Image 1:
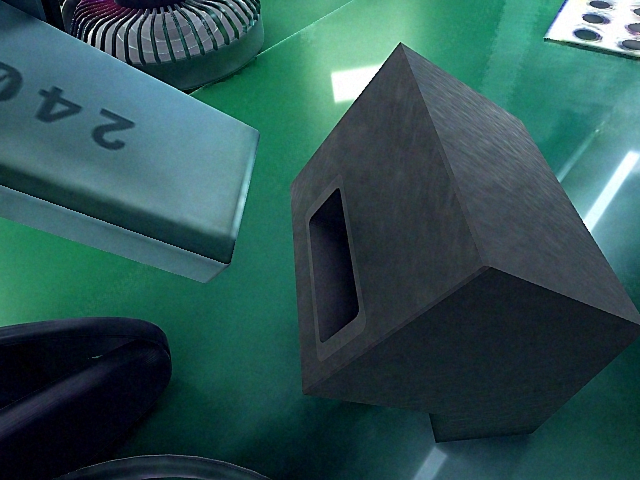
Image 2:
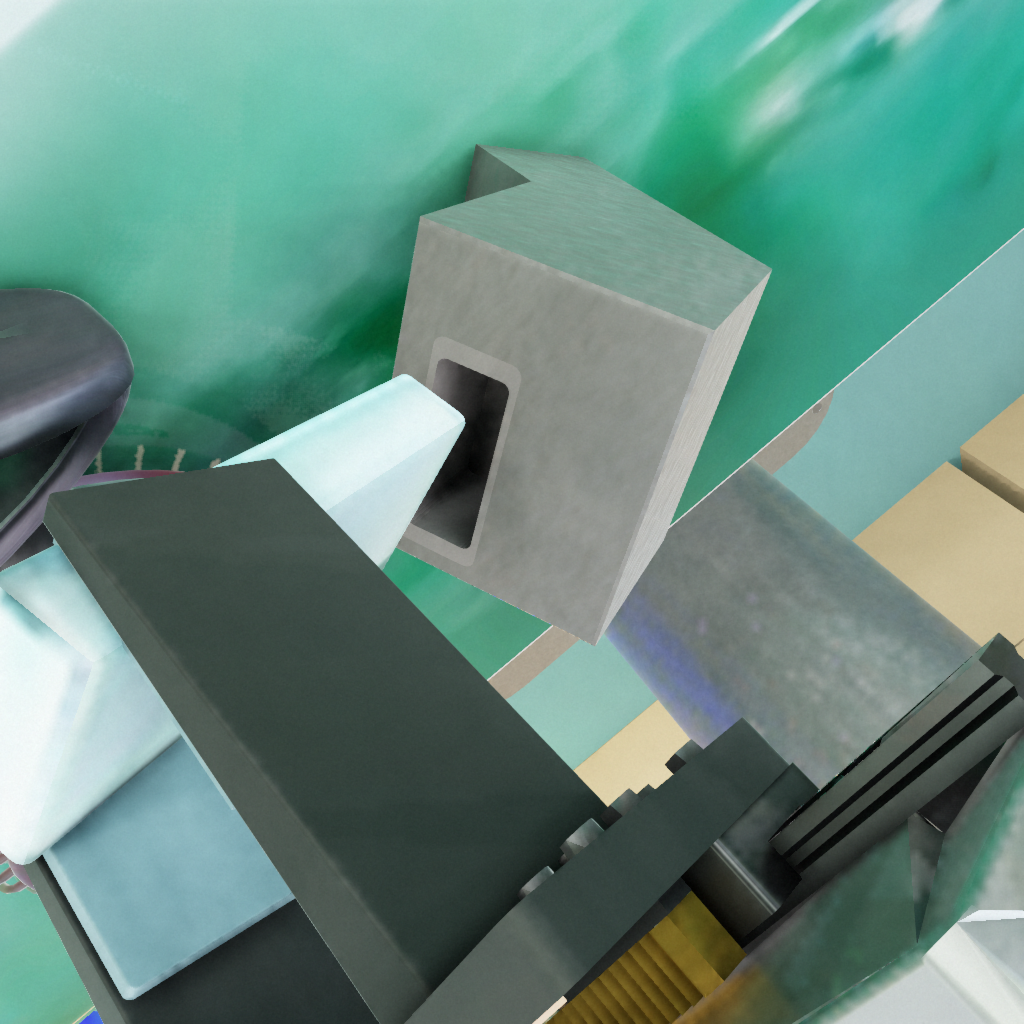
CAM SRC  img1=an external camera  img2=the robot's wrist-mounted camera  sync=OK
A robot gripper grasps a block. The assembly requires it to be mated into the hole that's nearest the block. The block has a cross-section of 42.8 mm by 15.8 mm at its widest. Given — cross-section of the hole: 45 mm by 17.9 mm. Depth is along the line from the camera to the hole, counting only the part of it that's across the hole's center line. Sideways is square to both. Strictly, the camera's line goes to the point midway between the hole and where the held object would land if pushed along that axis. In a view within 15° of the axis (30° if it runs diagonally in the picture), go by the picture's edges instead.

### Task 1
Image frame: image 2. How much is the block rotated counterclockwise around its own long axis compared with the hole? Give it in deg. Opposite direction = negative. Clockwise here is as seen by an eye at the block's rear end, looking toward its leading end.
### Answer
-14.1

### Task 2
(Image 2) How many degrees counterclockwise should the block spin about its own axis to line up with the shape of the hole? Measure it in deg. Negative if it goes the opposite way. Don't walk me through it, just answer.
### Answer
14.1

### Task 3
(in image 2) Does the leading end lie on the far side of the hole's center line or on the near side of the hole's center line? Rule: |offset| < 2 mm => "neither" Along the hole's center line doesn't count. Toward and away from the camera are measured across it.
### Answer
near side

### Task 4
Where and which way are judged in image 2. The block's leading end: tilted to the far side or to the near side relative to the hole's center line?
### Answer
far side

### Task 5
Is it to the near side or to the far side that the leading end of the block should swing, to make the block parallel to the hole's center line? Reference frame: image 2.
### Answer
near side

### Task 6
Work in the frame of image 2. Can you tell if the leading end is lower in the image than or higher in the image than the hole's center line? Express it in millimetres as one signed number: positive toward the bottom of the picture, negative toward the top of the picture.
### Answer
-4.7

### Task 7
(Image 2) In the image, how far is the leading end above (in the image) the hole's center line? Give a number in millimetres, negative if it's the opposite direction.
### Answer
4.7
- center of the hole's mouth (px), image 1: (330, 259)
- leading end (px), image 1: (237, 205)
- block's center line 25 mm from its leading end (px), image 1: (143, 166)
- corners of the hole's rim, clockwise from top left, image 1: (339, 185), (360, 314), (320, 345), (308, 220)
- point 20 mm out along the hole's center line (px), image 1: (267, 240)
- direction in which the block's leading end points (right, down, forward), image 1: [0.83, 0.35, 0.43]
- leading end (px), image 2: (393, 476)
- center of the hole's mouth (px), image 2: (454, 458)
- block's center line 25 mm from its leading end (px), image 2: (322, 524)
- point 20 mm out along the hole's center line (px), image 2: (409, 493)
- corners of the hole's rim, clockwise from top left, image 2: (439, 355), (511, 386), (468, 551), (405, 520)
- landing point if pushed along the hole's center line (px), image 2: (462, 426)
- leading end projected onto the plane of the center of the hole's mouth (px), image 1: (327, 236)

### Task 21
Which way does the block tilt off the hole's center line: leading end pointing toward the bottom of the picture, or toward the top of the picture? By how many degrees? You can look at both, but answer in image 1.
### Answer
down, 3.5 deg

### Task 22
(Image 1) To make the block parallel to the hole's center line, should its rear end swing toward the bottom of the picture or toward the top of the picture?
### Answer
down

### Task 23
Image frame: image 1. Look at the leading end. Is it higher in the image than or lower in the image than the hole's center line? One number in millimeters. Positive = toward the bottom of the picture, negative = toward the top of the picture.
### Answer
-6.1
